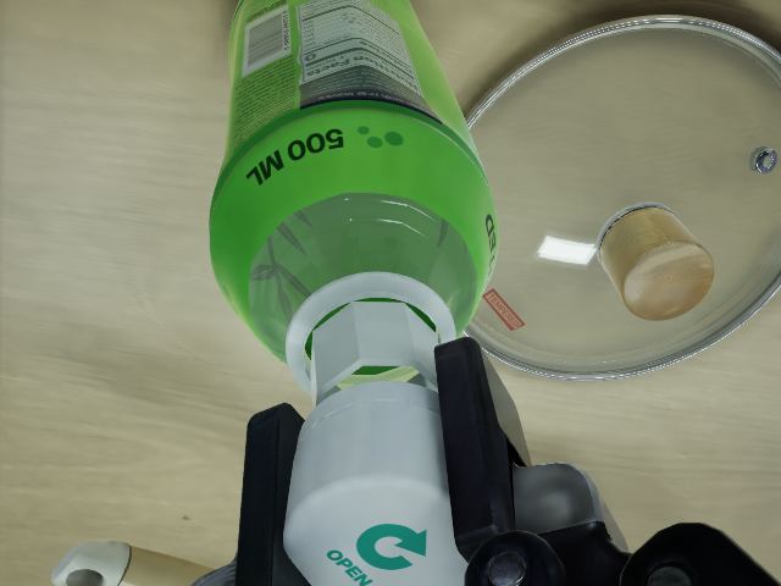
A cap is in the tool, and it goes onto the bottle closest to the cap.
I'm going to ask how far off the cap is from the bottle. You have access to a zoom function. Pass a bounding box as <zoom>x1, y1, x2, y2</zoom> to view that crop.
<zoom>190, 280, 490, 580</zoom>
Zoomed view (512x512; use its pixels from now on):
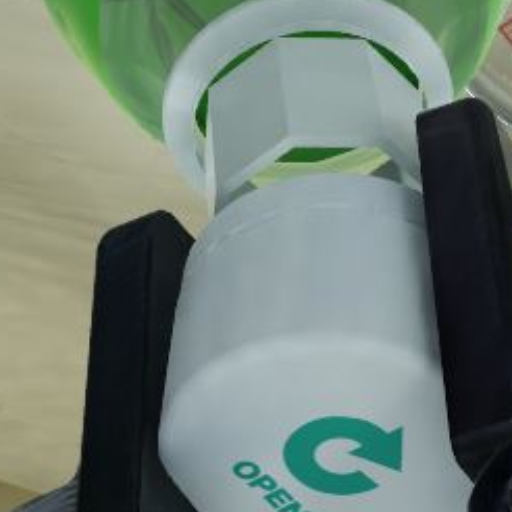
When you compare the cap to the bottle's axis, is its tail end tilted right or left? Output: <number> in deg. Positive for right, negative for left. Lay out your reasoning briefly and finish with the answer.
Leading end at (337, 290)
20 mm back along its center line: (330, 456)
If it were straight, that would be at (362, 455)
The difference has a component of 32.4 px left
At about 11.76 px/mm, that's 32.4 / 11.76 = 2.8 mm
Its tail end leans asin(2.8 / 20) = 8° that way, so its leading end points right
=> -8
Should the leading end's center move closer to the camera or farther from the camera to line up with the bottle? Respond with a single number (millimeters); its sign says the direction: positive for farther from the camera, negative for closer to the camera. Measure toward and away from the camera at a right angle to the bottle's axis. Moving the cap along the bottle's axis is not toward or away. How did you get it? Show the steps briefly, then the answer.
Leading end at (337, 290), bottle at (327, 225)
Gap along the axis ≈ 9.0 mm
Pushed straight on, it lands at (327, 227)
Its miss has a component of 2.0 px farther from the camera
Scale that way ≈ 7.42 px/mm
Offset = 2.0 / 7.42 = 0.3 mm
=> -0.3
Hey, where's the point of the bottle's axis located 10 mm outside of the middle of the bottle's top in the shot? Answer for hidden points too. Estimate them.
(338, 295)
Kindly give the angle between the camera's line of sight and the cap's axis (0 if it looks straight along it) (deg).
44
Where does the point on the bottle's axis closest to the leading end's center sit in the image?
(337, 288)
